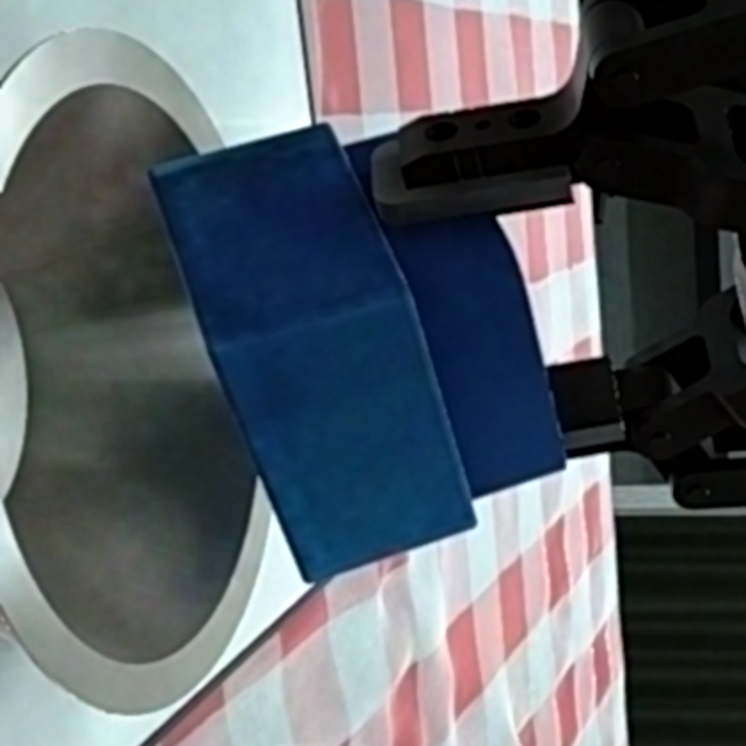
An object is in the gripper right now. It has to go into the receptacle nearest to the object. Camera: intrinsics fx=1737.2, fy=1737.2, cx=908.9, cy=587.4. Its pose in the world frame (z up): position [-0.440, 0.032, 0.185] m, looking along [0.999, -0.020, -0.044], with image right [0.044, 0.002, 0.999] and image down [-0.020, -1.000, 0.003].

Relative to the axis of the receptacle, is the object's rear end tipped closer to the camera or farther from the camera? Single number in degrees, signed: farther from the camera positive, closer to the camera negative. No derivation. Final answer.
22

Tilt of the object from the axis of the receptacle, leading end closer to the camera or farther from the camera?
closer

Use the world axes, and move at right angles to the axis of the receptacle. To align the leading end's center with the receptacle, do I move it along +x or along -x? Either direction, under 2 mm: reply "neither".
neither

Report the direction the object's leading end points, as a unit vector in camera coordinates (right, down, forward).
[-0.90, 0.34, -0.28]

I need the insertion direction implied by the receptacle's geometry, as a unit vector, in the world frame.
[0.00, 0.00, -1.00]

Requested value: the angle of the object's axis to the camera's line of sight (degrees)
88

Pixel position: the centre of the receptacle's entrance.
(143, 379)

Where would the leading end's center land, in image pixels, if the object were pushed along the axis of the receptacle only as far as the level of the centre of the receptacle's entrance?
(142, 380)

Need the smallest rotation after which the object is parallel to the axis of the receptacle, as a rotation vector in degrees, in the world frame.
[20, -19, 0]

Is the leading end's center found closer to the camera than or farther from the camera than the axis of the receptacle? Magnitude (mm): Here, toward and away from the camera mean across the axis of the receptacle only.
0.6 mm closer

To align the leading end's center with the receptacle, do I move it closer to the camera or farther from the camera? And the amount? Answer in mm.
0.6 mm farther

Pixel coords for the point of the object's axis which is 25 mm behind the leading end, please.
(348, 343)

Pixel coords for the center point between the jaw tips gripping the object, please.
(431, 311)

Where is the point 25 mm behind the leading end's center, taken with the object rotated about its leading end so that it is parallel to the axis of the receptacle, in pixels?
(347, 380)

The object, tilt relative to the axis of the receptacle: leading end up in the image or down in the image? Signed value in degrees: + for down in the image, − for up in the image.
18

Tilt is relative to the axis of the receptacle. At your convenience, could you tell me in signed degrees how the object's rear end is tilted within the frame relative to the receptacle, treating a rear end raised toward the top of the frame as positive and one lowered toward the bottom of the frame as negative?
+18°

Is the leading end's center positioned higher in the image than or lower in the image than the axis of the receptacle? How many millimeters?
0.2 mm lower

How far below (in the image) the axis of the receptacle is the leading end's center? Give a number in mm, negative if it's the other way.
0.2
